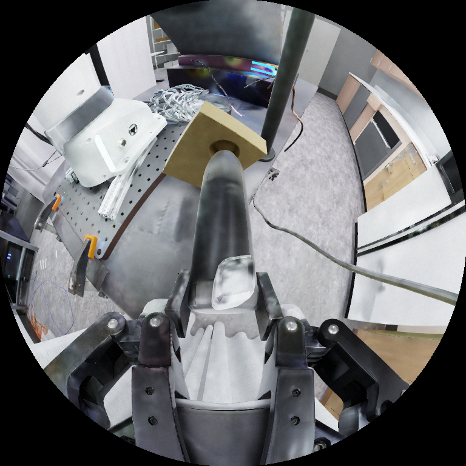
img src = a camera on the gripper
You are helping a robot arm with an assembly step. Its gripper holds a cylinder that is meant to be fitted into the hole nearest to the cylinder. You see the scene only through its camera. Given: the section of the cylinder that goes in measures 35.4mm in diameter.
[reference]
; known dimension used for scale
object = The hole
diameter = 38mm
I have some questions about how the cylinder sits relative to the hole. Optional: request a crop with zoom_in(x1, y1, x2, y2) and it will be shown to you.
zoom_in(150, 90, 310, 250)
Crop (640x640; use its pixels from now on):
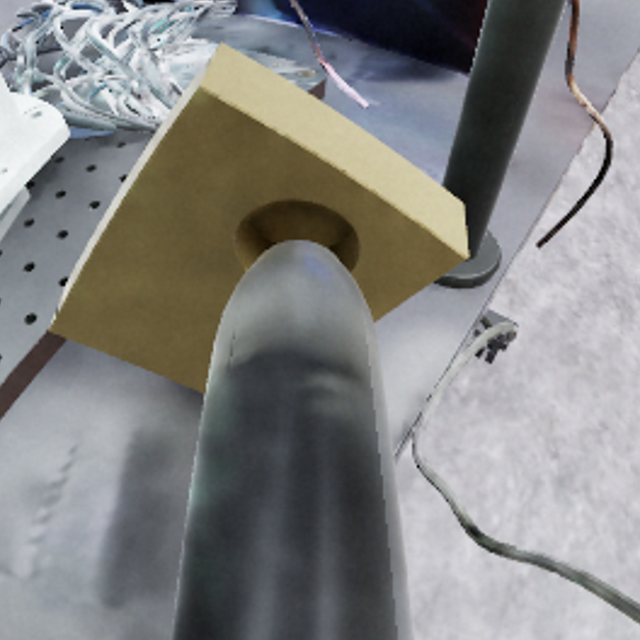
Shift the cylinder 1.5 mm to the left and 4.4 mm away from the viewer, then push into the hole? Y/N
No. Tilt the cylinder's rear end 3° to the left and 15° away from the viewer, pivoting on its leading end. Then make that move, and guide it straight in.
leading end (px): (297, 276)
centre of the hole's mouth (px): (296, 248)
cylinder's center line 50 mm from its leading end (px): (296, 390)
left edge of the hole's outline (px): (233, 241)
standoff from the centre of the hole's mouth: 16.6 mm
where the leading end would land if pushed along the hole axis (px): (303, 238)
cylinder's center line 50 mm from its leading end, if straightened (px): (278, 425)
